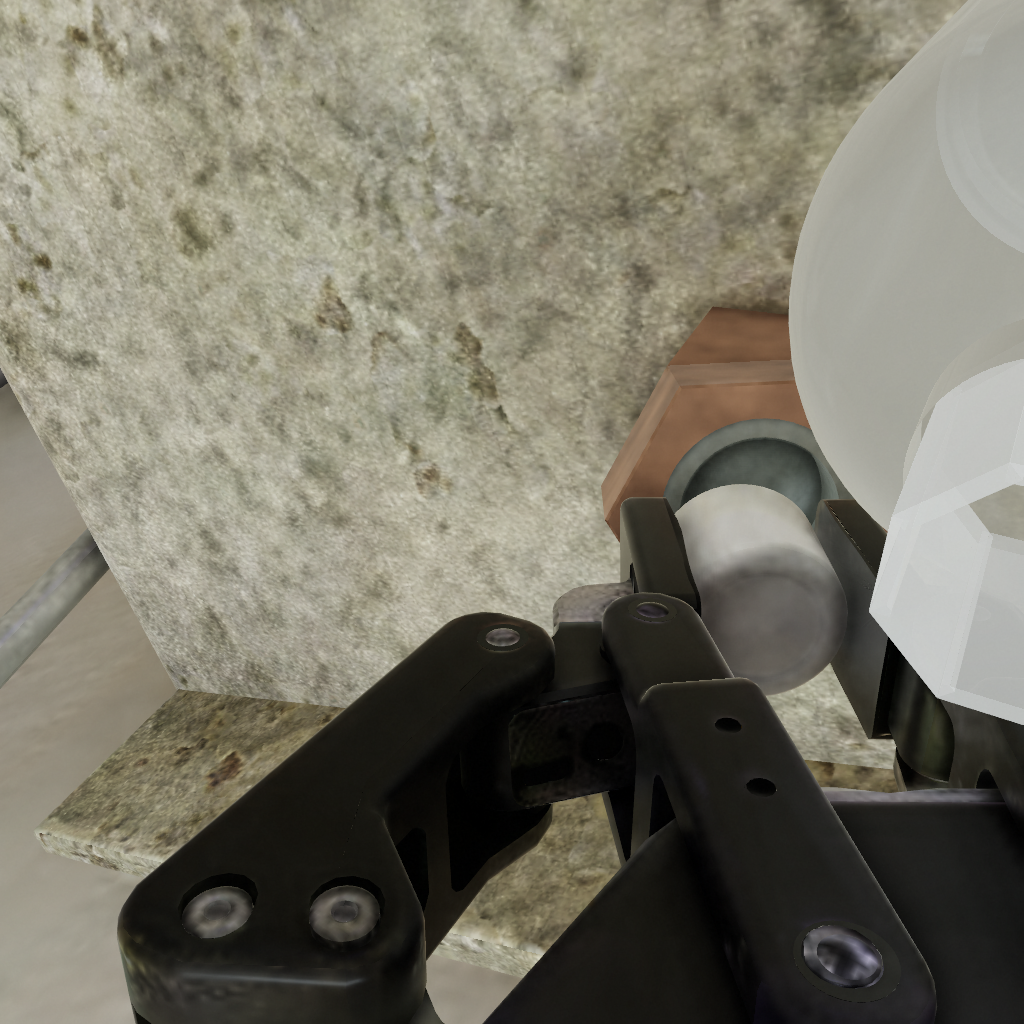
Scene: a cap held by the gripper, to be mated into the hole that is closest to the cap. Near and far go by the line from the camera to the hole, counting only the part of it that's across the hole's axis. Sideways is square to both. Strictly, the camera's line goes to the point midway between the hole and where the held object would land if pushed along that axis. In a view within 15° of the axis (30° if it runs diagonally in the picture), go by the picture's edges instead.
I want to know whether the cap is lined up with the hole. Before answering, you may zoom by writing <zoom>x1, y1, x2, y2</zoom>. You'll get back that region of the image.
<zoom>550, 300, 930, 680</zoom>
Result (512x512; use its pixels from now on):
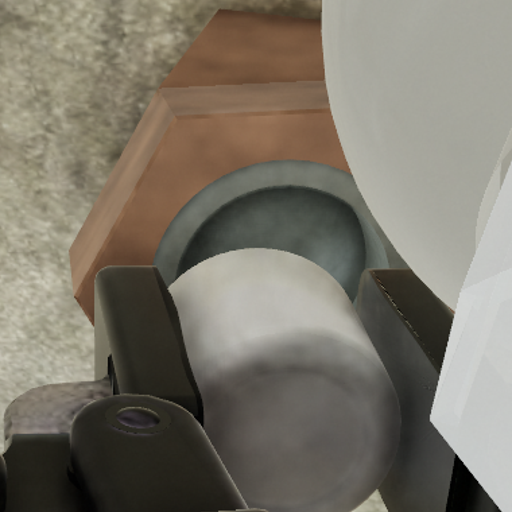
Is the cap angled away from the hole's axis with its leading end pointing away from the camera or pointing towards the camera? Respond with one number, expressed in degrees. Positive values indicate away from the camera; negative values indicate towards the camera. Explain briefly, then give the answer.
Leading end at x=250, y=346
20 mm back along its center line: x=278, y=423
If it were straight, that would be at x=277, y=404
The difference has a component of 17.6 px away from the camera
At about 8.43 px/mm, that's 17.6 / 8.43 = 2.1 mm
Its tail end leans asin(2.1 / 20) = 6° that way, so its leading end points towards the camera
So: -6
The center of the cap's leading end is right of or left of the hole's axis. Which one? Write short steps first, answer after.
Leading end at x=250, y=346, hole at x=281, y=289
Gap along the axis ≈ 23.4 mm
Pushed straight in, it lands at x=224, y=292
Its miss has a component of 51.4 px left
Scale that way ≈ 7.27 px/mm
Offset = 51.4 / 7.27 = 7.1 mm
So: Left
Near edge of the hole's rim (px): x=232, y=198
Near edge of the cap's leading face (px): x=202, y=260
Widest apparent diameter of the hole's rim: 218 px
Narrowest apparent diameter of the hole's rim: 201 px
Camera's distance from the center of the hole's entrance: 20.0 cm
